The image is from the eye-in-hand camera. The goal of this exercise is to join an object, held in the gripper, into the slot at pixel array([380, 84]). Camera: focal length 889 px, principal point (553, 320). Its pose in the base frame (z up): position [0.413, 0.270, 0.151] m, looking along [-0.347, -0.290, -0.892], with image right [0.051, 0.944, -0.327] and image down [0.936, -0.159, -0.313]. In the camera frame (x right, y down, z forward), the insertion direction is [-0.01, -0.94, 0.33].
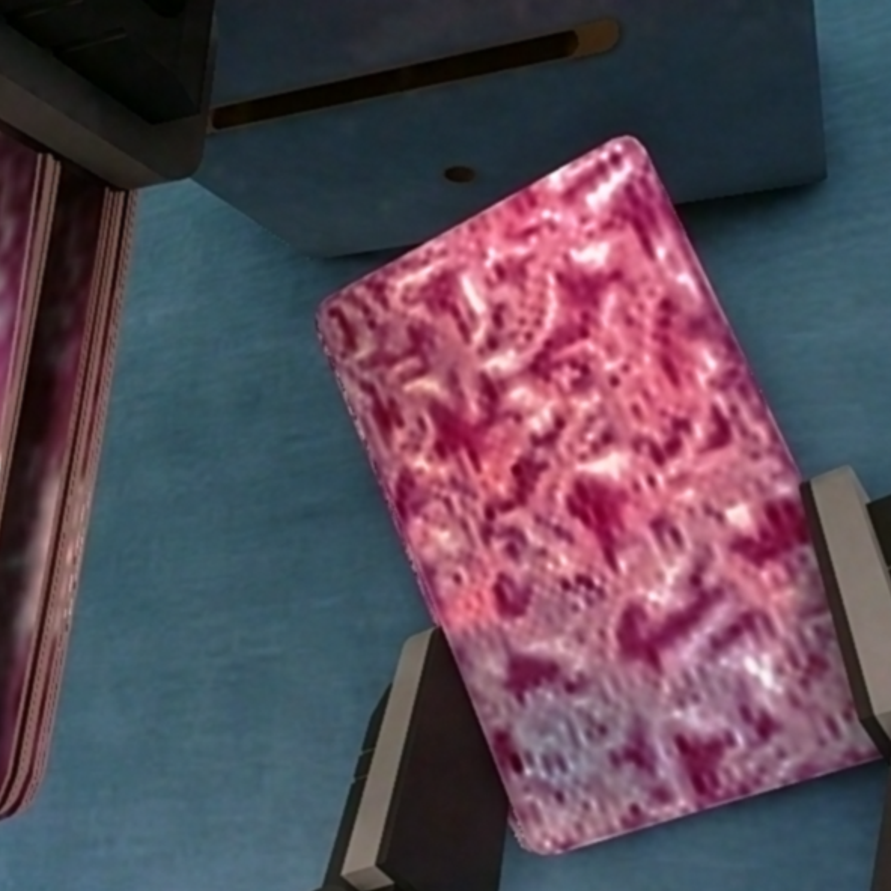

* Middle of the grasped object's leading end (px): (460, 226)
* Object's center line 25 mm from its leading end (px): (527, 382)
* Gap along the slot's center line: 19.7 mm
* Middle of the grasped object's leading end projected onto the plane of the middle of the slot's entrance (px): (463, 110)
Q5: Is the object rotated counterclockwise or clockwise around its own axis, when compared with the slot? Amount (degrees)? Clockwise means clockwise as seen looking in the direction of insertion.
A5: 5.2 degrees counterclockwise
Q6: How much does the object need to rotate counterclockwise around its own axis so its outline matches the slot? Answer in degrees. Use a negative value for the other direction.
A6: -5.2
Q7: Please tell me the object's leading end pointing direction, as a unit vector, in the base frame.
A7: [-0.92, -0.27, 0.30]
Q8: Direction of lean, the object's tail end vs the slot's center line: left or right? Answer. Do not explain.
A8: Right
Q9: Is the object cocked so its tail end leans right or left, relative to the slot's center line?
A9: Right
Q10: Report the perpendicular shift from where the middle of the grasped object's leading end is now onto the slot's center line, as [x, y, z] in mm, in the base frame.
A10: [-0.4, -8.5, 10.5]
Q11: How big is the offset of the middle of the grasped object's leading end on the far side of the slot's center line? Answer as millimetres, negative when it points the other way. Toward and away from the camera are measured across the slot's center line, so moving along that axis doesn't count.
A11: +5.2
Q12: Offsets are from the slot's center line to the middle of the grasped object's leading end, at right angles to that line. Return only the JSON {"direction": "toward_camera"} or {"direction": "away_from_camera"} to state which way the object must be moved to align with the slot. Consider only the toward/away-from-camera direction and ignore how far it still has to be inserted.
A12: {"direction": "toward_camera"}
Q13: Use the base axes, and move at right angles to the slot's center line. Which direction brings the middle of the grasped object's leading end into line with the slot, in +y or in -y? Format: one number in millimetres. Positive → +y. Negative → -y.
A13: -8.5
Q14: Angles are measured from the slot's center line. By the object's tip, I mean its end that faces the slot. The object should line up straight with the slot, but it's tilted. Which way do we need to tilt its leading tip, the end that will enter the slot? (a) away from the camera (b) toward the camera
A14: a
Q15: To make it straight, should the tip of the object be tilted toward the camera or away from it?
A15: The tip should be tilted 7.3° away from the camera.
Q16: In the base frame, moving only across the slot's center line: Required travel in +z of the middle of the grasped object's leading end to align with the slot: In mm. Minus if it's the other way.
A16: +10.5
